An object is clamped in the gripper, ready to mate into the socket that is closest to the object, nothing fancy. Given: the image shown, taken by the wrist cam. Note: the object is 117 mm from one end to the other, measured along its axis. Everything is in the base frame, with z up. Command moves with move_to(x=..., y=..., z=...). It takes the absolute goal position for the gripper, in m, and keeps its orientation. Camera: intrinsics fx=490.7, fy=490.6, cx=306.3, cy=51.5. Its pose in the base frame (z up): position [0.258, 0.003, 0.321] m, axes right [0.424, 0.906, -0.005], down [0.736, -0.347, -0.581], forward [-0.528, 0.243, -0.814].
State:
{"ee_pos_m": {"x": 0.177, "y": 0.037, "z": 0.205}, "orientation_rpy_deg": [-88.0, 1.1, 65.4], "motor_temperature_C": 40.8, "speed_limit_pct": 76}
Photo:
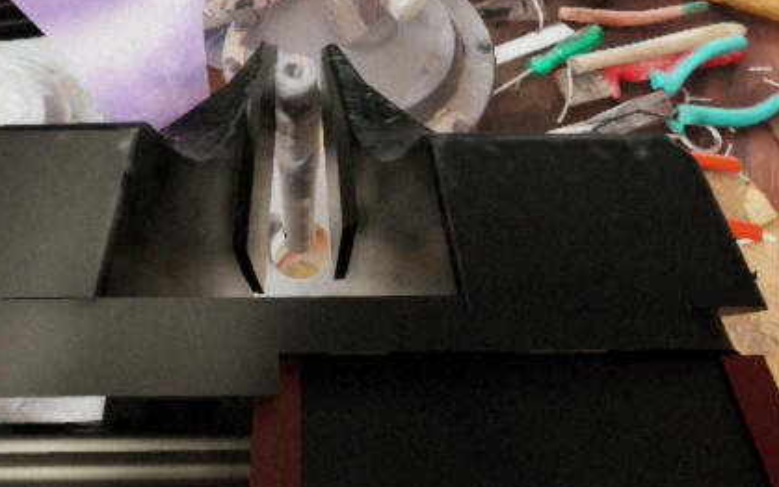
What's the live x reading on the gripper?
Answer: 0.177 m
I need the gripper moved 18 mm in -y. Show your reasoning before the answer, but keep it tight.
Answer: Now at {"x": 0.177, "y": 0.037, "z": 0.205}
Move by {"x": 0.000, "y": -0.018, "z": 0.000}
x: 0.177 + 0.000 = 0.177
y: 0.037 - 0.018 = 0.019
z: 0.205 + 0.000 = 0.205
Answer: move_to(x=0.177, y=0.019, z=0.205)
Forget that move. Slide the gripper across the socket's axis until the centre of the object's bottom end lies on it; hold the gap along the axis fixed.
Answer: move_to(x=0.179, y=0.036, z=0.205)
